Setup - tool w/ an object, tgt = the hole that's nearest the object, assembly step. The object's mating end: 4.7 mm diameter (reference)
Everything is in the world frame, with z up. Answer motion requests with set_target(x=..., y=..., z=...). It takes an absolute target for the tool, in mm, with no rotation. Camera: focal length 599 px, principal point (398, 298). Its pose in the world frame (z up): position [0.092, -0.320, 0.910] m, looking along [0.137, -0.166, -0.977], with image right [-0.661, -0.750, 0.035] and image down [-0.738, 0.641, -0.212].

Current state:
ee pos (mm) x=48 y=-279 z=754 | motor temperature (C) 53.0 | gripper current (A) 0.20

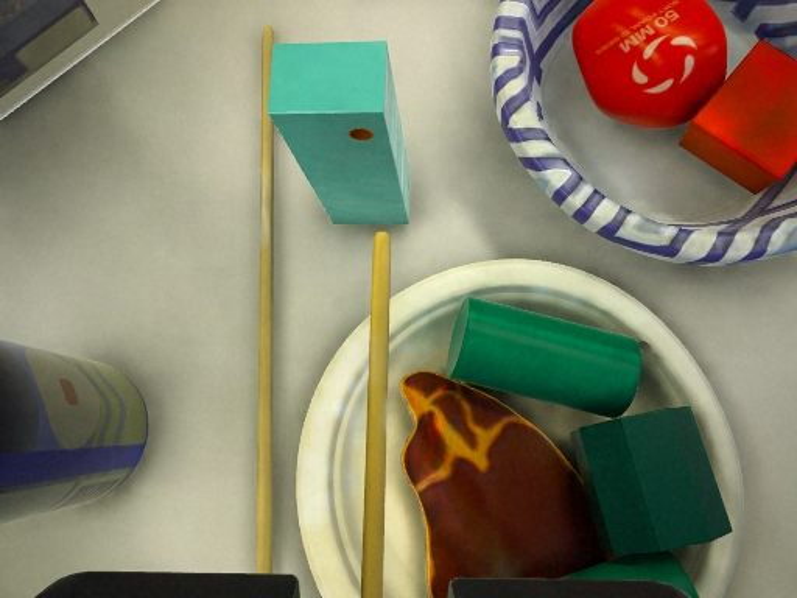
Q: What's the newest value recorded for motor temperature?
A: 53.0 C
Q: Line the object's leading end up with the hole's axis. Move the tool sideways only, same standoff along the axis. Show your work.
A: Now at x=48 y=-279 z=754
Move by x=5 y=5 z=-2
x: 48 + 5 = 53
y: -279 + 5 = -274
z: 754 - 2 = 752
Answer: set_target(x=53, y=-274, z=752)
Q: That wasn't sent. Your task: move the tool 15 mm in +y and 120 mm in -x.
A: set_target(x=-72, y=-264, z=754)
